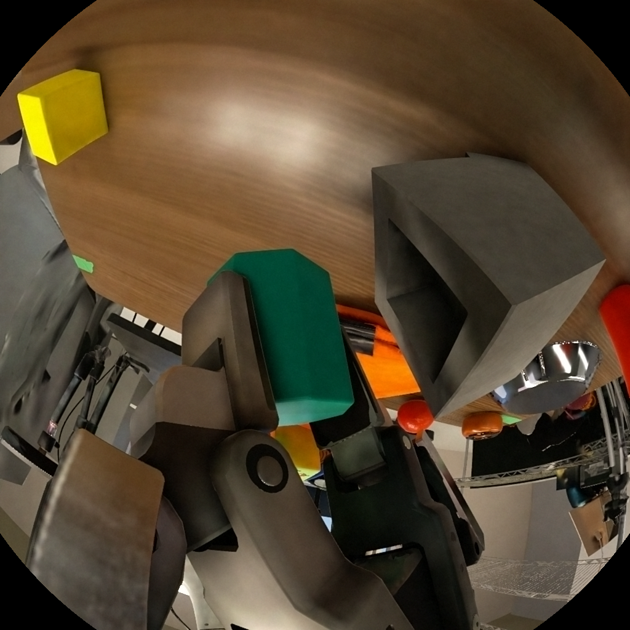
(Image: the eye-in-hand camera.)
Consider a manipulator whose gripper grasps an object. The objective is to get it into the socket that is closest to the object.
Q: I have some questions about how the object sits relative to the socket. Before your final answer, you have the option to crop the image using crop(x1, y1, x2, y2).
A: crop(220, 130, 550, 460)
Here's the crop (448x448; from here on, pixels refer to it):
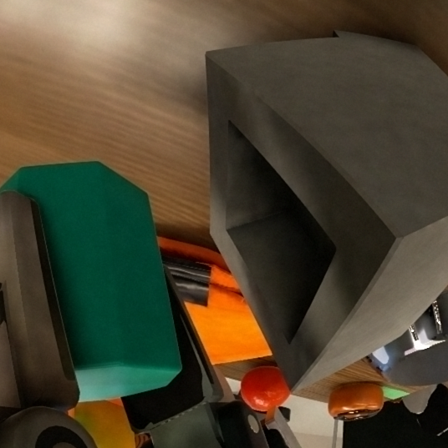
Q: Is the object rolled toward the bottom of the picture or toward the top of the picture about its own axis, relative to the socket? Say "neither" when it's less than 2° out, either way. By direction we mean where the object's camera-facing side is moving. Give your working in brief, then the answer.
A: Across its leading end, its midline runs from (144, 212) to (175, 379)
Matched to the socket, that would run from (143, 221) to (178, 374)
So it's rolled about 10° toward the bottom of the picture
Answer: down
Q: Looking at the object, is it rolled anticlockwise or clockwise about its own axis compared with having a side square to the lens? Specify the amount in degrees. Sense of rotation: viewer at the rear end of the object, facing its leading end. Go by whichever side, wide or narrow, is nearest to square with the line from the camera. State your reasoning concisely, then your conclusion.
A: Across its leading end, its midline runs from (144, 212) to (175, 379)
Square to the camera, that would run from (149, 196) to (166, 378)
So it's rolled about 24° anticlockwise
Answer: 24° anticlockwise
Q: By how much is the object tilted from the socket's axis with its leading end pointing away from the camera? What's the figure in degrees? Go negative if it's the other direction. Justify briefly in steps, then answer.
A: If it were straight, the object would be seen about 85° from end-on
It's seen about 79° from end-on
Its rear end leans 85 - 79 = 6° nearer to the camera, so its leading end points further from the camera
Answer: 6
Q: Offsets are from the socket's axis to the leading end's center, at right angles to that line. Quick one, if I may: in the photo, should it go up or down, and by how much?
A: Up, 3.6 mm
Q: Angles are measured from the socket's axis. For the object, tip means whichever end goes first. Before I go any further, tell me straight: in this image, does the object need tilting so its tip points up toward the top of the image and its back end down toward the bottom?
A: Yes
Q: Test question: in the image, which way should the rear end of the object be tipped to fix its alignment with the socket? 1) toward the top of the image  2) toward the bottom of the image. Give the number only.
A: 2
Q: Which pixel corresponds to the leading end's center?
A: (158, 287)
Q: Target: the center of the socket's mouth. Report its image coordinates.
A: (264, 235)
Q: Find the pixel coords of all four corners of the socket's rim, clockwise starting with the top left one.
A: (228, 118), (337, 248), (289, 345), (225, 228)
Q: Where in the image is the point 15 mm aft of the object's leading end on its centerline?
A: (88, 293)
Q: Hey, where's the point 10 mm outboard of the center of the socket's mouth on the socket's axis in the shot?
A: (225, 248)
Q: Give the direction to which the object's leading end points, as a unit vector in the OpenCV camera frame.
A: [0.99, -0.08, 0.12]
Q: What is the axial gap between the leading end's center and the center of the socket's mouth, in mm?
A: 26.6
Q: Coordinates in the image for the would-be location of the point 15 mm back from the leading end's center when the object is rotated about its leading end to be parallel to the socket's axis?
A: (91, 308)
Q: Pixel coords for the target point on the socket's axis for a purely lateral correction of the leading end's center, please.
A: (153, 271)
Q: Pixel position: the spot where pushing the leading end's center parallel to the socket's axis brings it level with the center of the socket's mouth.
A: (269, 250)
